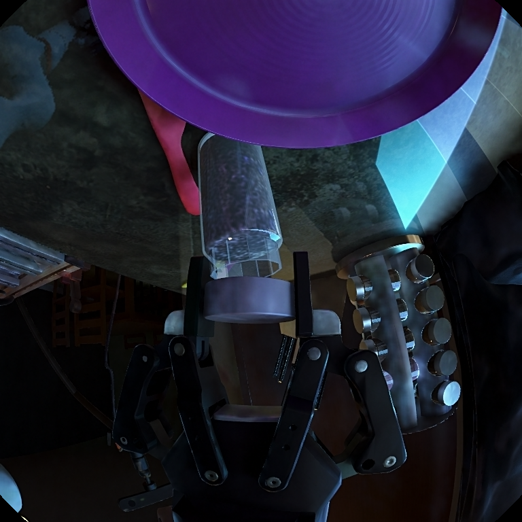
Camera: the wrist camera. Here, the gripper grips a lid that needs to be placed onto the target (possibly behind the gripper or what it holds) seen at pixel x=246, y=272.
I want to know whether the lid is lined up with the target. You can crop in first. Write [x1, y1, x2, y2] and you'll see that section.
[160, 200, 310, 350]
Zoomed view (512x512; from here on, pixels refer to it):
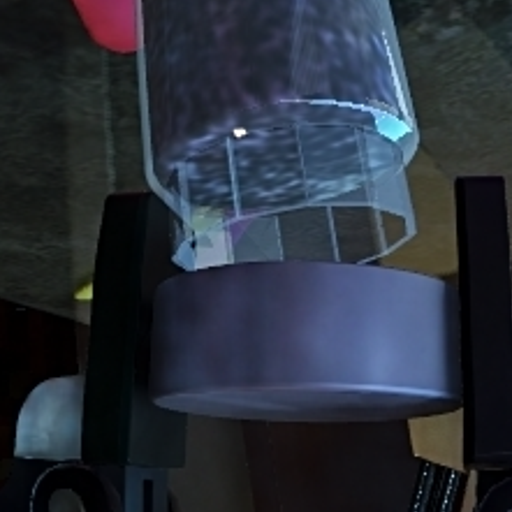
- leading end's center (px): (309, 302)
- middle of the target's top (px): (295, 247)
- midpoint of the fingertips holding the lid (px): (309, 196)
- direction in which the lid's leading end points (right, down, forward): [0.01, -0.94, 0.34]
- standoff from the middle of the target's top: 9.6 mm
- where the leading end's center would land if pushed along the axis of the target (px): (299, 237)
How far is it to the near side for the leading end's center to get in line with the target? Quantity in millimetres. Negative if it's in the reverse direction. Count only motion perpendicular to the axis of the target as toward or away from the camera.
-4.9
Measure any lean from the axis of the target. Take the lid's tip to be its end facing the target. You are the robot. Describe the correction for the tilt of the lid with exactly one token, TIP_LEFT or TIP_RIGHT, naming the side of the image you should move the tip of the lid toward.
TIP_LEFT
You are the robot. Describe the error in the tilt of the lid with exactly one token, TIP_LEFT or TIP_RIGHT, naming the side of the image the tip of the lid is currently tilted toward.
TIP_RIGHT
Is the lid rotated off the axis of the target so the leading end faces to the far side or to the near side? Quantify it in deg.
0 degrees
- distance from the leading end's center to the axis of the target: 4.9 mm
